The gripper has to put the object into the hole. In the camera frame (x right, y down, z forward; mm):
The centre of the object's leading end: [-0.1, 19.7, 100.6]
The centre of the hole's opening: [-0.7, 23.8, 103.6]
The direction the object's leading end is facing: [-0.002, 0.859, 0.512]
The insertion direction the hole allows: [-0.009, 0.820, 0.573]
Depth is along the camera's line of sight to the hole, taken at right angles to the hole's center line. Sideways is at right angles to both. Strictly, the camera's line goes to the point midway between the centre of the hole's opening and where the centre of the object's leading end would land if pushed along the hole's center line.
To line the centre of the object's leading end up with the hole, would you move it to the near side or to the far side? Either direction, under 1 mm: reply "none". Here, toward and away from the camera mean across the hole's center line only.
none
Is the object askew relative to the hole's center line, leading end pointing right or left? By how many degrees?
0.5° right
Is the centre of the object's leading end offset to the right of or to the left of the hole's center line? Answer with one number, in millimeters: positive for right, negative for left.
1
